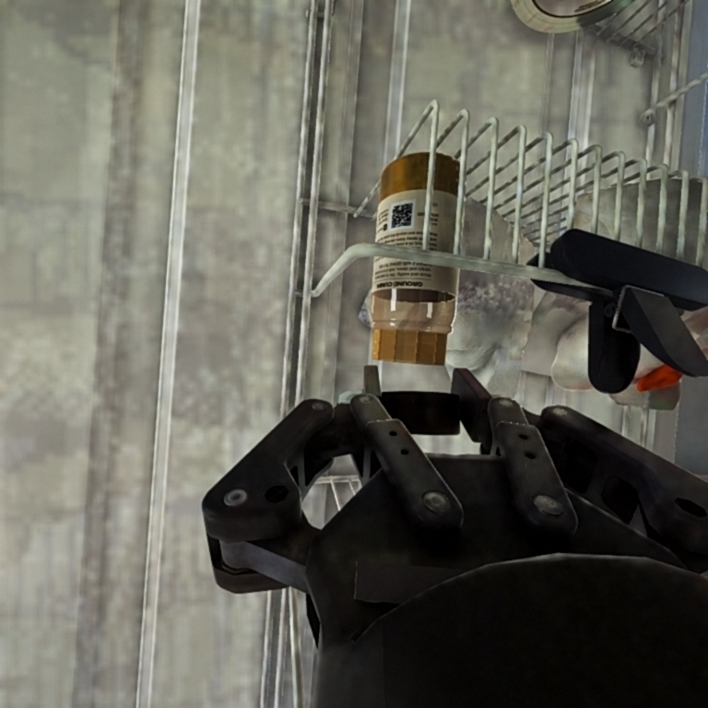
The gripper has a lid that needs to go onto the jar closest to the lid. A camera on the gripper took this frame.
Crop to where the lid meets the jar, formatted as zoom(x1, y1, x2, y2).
zoom(310, 310, 480, 480)
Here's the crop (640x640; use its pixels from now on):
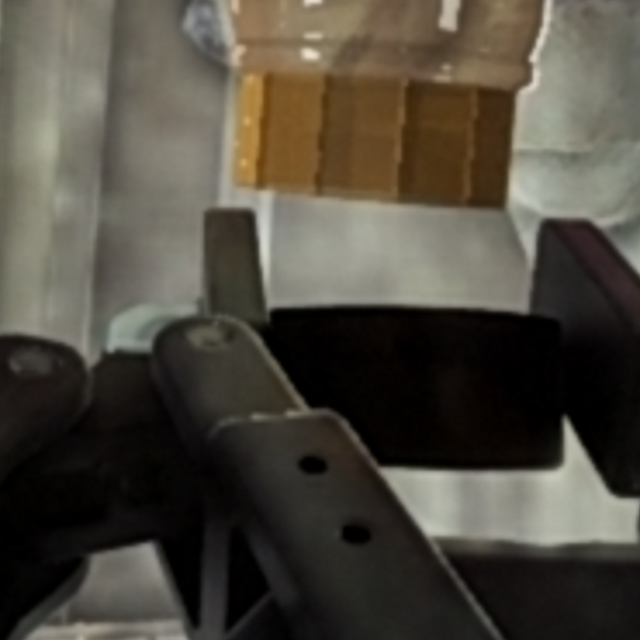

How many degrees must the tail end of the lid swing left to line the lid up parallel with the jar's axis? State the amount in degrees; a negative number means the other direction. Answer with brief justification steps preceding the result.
Leading end at x=396, y=320
10 mm back along its center line: x=396, y=392
If it were straight, that would be at x=390, y=390
The difference has a component of 6.0 px right
At about 7.26 px/mm, that's 6.0 / 7.26 = 0.8 mm
Its tail end leans asin(0.8 / 10) = 5° that way, so its leading end points left
So: 5

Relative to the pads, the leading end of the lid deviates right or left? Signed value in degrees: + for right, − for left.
1

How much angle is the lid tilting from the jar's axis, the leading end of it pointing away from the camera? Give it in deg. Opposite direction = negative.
13

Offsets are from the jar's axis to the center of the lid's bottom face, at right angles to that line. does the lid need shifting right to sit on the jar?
no

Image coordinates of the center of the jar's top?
x=369, y=196

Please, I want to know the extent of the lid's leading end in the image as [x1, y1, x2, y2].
[241, 305, 560, 333]

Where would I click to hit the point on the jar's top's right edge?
x=509, y=207

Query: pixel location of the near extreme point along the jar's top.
x=366, y=201

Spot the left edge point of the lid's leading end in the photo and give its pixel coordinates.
x=239, y=317

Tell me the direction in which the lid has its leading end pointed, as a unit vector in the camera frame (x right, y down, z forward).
[0.04, -0.98, 0.21]

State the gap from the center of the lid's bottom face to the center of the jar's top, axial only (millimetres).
17.3 mm
